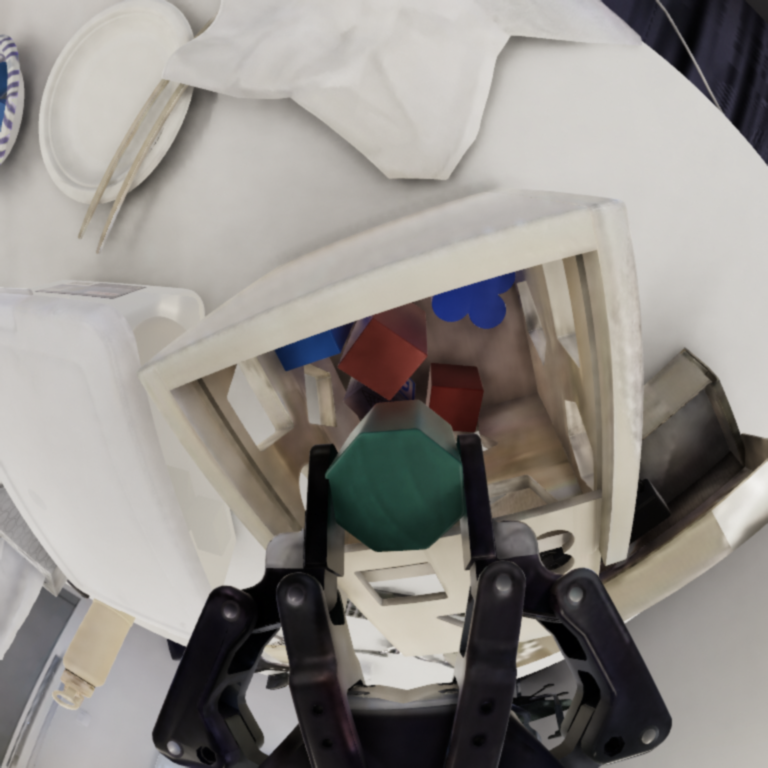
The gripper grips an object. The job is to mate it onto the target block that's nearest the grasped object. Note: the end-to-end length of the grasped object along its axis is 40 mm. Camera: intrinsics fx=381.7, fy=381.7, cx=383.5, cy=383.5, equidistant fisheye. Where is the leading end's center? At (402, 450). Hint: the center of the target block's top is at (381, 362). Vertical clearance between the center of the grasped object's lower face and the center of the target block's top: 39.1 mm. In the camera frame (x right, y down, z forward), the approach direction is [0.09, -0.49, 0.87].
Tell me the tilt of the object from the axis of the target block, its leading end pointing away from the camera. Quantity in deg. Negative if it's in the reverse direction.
+20
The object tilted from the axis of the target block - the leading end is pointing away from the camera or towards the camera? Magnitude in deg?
away, 20 degrees
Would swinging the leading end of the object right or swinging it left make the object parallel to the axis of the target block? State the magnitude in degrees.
left, 3 degrees
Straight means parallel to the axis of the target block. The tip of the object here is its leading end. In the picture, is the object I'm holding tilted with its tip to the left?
No
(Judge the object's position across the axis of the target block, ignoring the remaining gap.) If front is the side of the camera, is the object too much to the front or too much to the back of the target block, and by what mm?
Too much to the back, 16 mm.
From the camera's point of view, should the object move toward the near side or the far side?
Toward the near side.
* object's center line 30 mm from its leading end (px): (397, 482)
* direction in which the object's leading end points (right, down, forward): [0.10, -0.16, 0.98]
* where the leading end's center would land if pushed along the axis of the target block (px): (406, 396)
